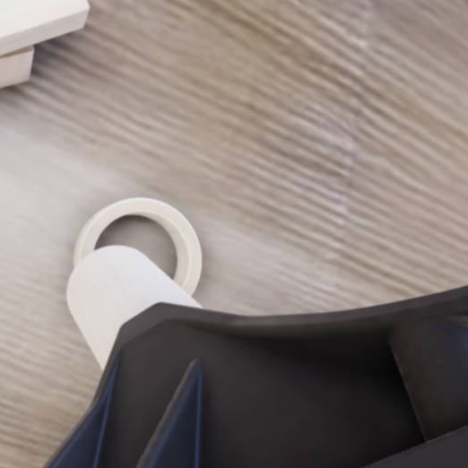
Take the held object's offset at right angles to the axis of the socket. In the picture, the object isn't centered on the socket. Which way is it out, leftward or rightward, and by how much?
Leftward, 11.2 mm

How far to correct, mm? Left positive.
-11.2 mm

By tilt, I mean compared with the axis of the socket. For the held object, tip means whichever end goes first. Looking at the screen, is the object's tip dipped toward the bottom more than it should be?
No

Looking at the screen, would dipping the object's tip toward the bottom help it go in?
Yes

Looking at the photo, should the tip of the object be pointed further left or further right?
It should be pointed further right.

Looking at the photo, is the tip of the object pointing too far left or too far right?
It's pointing too far left.

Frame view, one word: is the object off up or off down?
down

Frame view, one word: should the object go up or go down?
up
